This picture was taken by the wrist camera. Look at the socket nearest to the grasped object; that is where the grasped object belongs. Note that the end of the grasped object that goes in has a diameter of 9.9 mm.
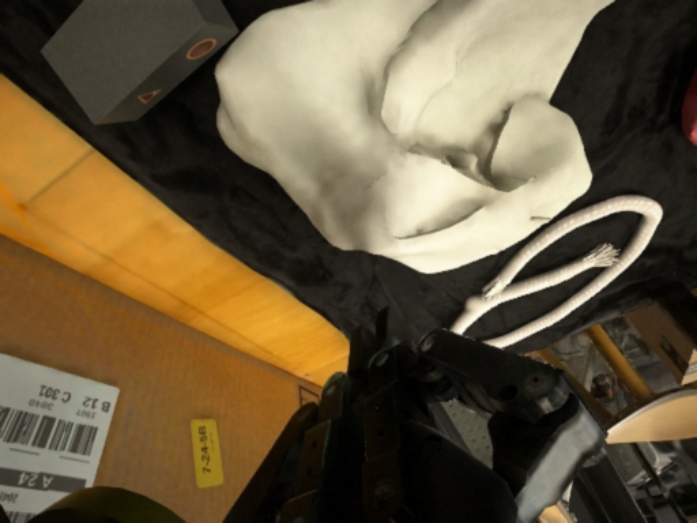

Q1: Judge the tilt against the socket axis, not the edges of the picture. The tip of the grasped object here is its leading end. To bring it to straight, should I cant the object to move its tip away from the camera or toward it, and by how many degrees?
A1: Tip toward the camera, 24°
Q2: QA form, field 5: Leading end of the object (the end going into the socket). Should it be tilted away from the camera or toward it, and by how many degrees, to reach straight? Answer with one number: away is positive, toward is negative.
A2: -24°
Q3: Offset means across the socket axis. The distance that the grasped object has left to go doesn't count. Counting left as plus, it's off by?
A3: -3 mm
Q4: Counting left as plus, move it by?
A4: 3 mm
